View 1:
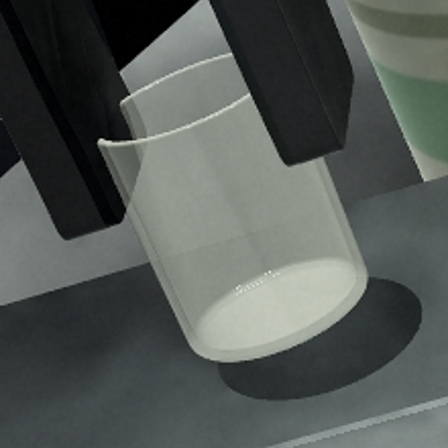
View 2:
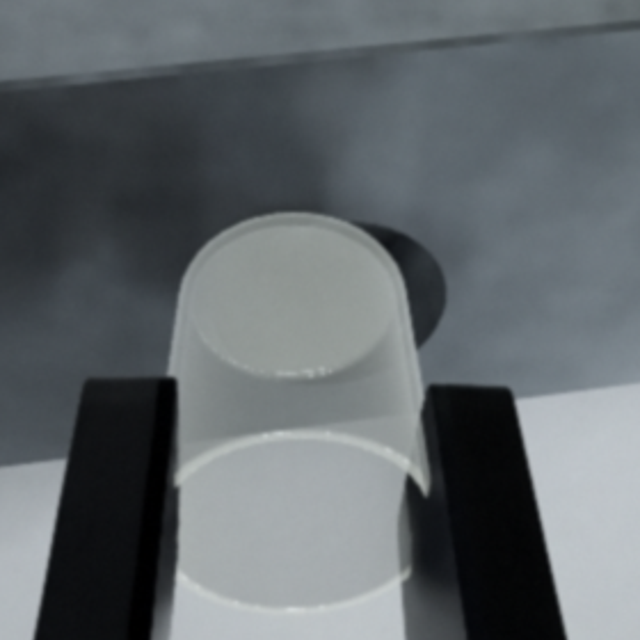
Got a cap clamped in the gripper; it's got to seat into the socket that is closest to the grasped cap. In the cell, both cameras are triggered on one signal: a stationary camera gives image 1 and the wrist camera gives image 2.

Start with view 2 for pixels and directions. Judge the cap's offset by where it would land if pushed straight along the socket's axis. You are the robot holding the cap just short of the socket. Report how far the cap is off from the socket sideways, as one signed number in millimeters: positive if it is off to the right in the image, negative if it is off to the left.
-3.7 mm
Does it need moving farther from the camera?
Yes.
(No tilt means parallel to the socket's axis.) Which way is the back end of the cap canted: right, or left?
It's canted left.
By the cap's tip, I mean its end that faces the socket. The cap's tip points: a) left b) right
b
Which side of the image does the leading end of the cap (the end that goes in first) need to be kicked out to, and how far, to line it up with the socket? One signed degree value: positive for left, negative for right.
4°
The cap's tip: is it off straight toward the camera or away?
Away, by 6°.
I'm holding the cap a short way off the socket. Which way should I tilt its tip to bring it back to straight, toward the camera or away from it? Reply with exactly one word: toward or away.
toward
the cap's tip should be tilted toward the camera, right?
yes
